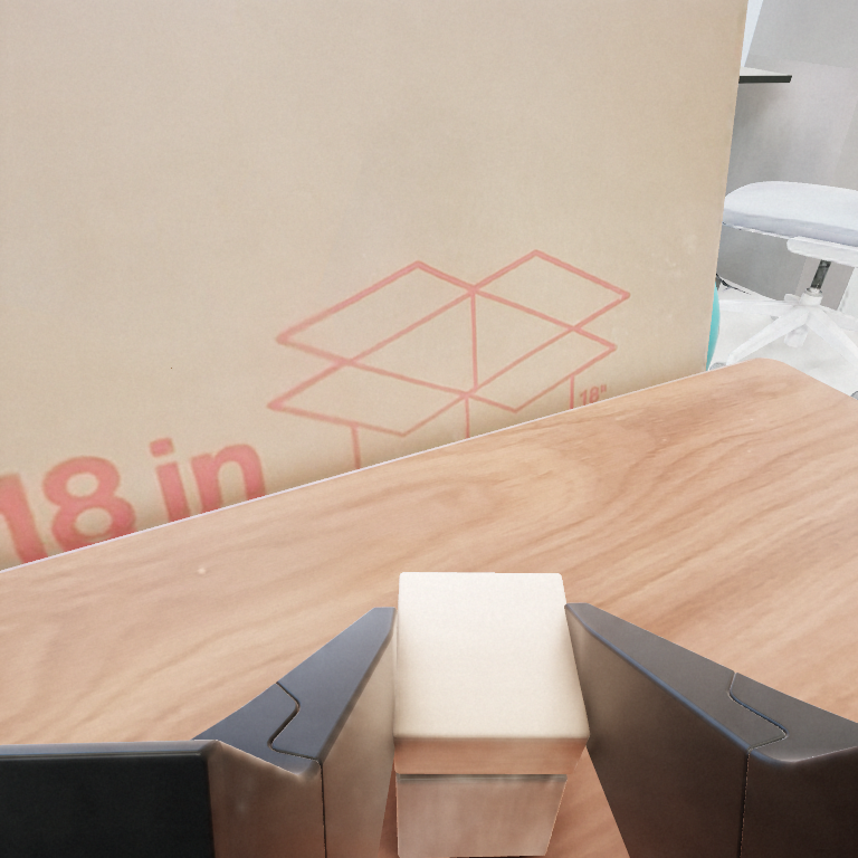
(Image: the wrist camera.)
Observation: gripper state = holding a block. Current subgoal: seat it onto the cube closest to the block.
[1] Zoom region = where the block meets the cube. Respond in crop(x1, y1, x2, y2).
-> crop(340, 498, 700, 858)
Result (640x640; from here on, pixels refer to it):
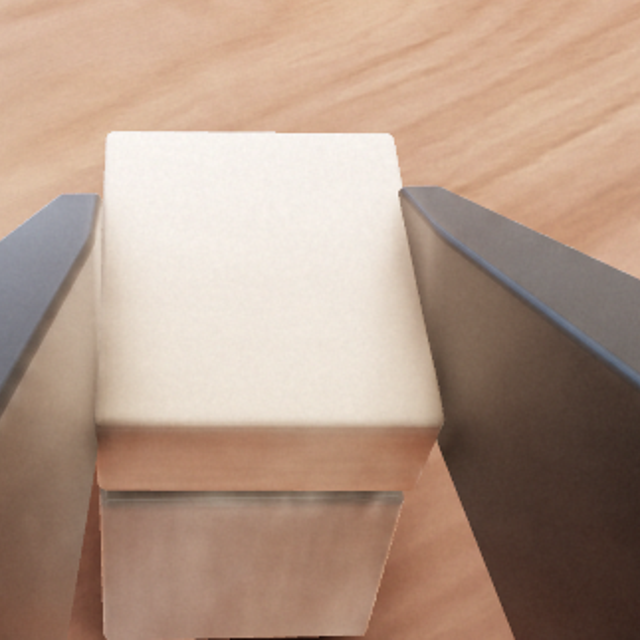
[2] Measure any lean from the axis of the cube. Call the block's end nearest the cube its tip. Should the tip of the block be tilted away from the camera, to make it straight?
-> No
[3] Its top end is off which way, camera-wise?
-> Toward the camera.
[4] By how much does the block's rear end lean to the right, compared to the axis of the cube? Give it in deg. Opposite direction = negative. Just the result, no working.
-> -1
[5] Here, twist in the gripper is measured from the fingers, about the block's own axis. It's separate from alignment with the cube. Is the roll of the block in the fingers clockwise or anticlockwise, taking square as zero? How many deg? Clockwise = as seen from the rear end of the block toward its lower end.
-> Clockwise, 2 degrees
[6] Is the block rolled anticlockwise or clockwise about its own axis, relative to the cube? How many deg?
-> Clockwise, 1 degree
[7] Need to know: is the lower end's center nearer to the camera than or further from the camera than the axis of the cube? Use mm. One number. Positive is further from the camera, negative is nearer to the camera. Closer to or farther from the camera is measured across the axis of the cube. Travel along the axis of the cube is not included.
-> -0.4
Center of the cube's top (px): (241, 357)
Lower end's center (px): (248, 339)
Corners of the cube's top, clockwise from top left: (105, 236), (357, 238), (408, 506), (97, 505)
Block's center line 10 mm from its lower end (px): (254, 290)
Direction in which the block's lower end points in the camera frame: [0.00, 0.74, 0.67]
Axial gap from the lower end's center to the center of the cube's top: 4.1 mm
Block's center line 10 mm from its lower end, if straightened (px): (257, 278)
